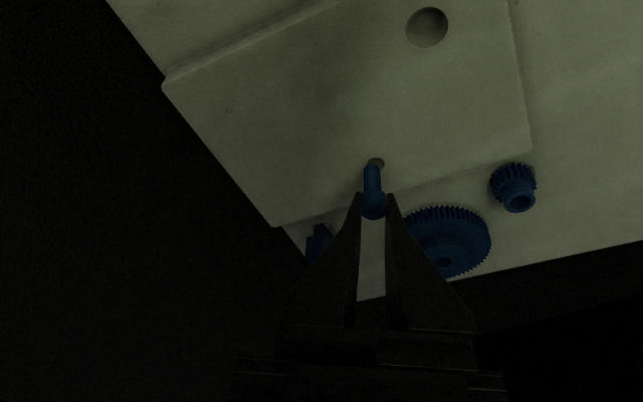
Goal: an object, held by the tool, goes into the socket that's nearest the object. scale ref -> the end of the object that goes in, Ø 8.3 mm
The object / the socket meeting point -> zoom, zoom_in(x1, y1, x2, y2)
zoom_in(300, 120, 410, 230)
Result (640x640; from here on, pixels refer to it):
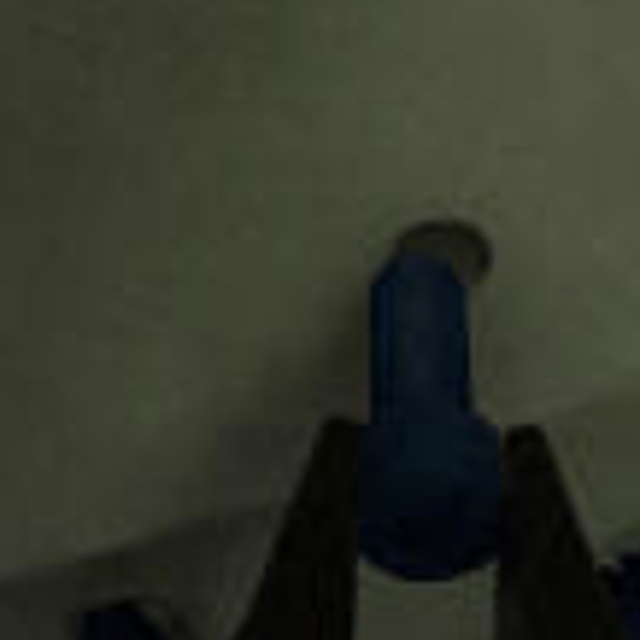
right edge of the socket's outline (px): (492, 256)
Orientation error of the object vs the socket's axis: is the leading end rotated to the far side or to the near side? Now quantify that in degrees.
near side, 1°
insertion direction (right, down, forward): [0.05, -0.70, 0.71]
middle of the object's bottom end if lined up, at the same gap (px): (445, 334)
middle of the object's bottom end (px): (417, 291)
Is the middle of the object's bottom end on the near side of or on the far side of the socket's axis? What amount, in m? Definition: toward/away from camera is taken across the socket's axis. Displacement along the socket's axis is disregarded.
near side, 0.005 m
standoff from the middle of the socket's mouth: 0.010 m
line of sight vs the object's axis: 41°
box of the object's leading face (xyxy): [368, 255, 465, 327]
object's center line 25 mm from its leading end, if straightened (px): (428, 498)
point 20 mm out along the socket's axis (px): (450, 412)
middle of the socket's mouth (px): (440, 260)
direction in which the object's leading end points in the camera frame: [0.05, -0.71, 0.71]
